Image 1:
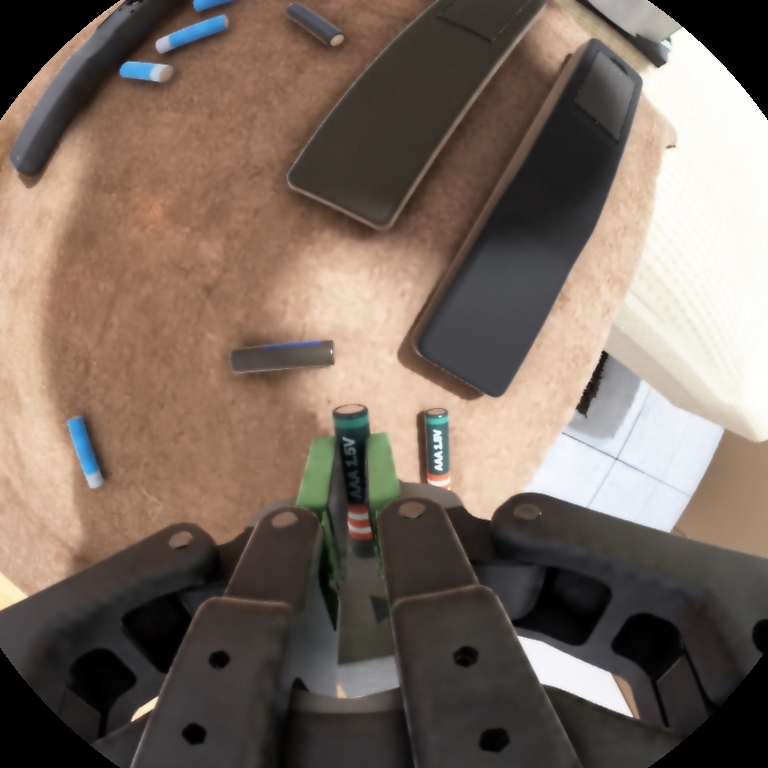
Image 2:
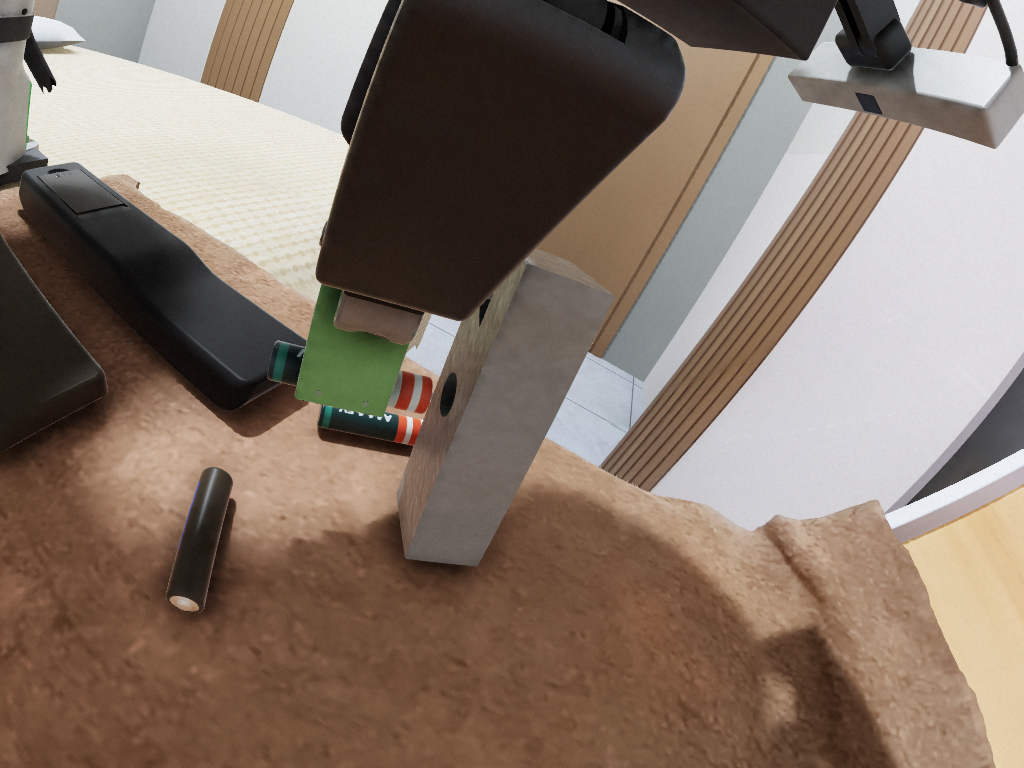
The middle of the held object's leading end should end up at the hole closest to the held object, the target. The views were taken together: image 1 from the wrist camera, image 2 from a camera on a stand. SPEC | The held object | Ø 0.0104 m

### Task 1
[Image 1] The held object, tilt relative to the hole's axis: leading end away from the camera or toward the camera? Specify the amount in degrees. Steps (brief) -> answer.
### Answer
If it were straight, the held object would be seen about 50° from end-on
It's seen about 51° from end-on
Its tail end leans 51 - 50 = 1° away from the camera, so its leading end points toward the camera
So: Toward, 1 degree
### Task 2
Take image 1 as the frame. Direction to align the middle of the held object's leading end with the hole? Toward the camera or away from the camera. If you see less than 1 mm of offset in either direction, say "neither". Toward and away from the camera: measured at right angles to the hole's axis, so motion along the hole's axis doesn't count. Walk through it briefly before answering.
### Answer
Image 1: leading end at (365, 532), hole at (367, 545)
Image 2: leading end at (430, 396), hole at (448, 394)
Let g be the gap along the axis, d the offset away from image 1's camera, and s the offset to the right in image 1
s ≈ -0.1 mm
In image 1 it looks 4.6 mm out along the axis: 0.74 g + 0.67 d = 4.6
In image 2 it looks 1.7 mm across the axis (down is positive): 0.86 d - 0.52 s = 1.7
Solving: g = 4.5 mm, d = 1.9 mm
So: Toward
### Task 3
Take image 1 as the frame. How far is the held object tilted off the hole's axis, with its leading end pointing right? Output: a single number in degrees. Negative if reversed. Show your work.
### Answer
Leading end at (365, 532)
30 mm back along its center line: (355, 454)
If it were straight, that would be at (355, 454)
The difference has a component of 0.1 px right
At about 3.39 px/mm, that's 0.1 / 3.39 = 0.0 mm
Its tail end leans asin(0.0 / 30) = 0° that way
So: 0
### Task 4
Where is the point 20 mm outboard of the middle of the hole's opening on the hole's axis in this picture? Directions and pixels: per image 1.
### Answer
(361, 498)
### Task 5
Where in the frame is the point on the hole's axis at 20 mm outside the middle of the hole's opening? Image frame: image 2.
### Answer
(378, 377)
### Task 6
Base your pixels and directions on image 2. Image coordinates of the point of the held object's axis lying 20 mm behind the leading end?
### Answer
(359, 380)
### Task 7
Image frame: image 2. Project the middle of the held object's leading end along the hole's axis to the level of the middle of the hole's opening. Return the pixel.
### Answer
(445, 400)
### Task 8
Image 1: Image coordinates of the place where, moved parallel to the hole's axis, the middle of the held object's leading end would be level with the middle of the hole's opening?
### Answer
(366, 542)
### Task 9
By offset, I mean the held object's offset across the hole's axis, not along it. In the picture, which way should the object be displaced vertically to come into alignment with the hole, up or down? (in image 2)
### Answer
Up
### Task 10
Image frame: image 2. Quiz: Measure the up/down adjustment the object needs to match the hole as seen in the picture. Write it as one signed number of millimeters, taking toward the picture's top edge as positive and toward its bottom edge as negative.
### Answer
+1.7 mm
